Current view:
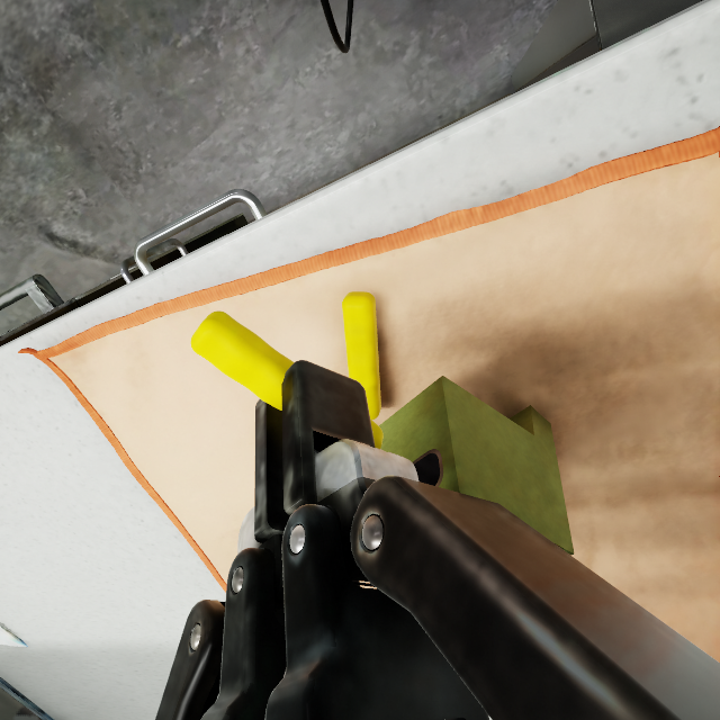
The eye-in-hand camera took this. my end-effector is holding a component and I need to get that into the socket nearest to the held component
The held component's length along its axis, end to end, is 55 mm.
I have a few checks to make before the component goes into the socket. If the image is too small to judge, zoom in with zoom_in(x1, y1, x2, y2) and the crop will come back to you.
zoom_in(210, 280, 520, 590)
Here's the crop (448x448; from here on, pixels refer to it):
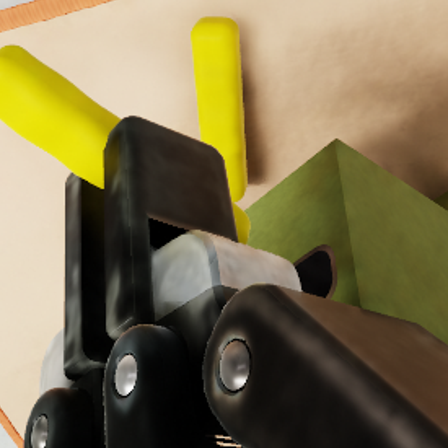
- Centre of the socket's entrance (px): (308, 282)
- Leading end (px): (237, 246)
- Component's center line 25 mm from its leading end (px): (130, 169)
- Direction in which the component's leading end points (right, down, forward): [0.77, 0.59, 0.24]
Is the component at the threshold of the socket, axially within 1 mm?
No
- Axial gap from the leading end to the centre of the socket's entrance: 13.6 mm
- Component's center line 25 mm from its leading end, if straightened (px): (124, 187)
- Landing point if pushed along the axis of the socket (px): (291, 274)
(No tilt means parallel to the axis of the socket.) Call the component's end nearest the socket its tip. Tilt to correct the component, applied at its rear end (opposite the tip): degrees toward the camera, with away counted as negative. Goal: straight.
7°
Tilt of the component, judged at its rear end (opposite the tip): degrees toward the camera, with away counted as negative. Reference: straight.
-7°
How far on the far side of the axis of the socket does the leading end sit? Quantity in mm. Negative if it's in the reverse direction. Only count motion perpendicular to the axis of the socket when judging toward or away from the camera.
6.0
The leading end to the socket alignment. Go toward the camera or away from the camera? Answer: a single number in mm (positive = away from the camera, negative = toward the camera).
-6.0
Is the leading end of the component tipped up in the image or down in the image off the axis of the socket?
Down
